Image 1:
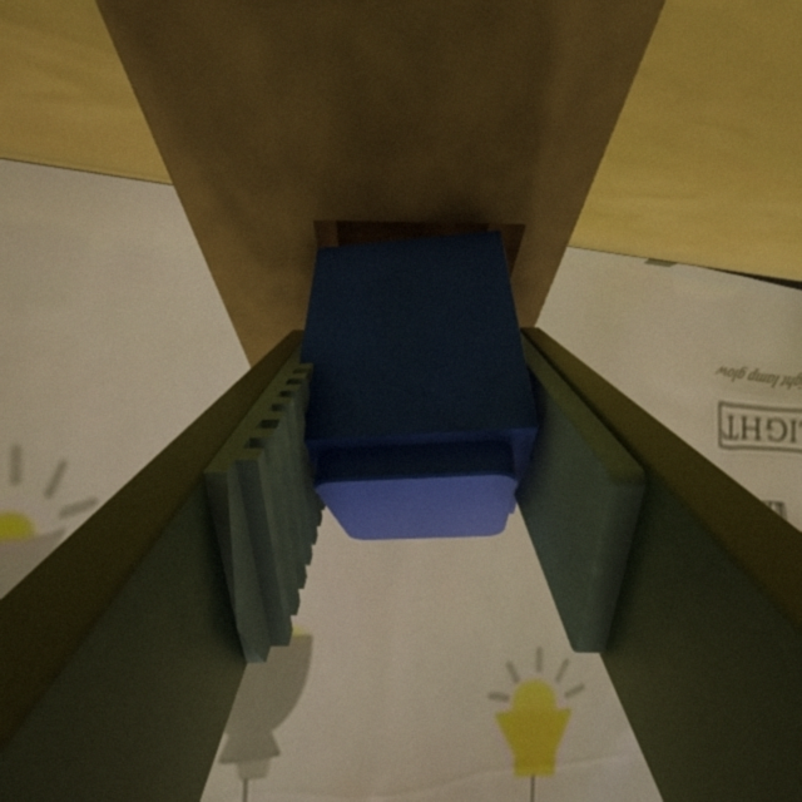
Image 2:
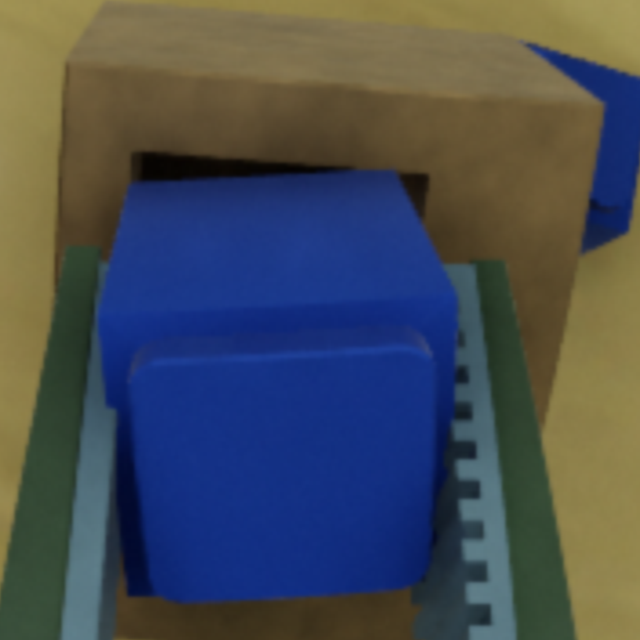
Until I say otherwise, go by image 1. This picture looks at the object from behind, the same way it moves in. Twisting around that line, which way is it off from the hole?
Counterclockwise.
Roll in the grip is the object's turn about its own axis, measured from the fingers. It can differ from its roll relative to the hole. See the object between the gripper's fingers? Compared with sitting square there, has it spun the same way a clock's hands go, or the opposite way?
It has spun the opposite way to a clock's hands, by 6°.
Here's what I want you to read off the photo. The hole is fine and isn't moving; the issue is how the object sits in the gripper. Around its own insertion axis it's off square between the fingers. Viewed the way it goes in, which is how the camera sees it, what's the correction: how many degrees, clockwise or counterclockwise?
6 degrees clockwise
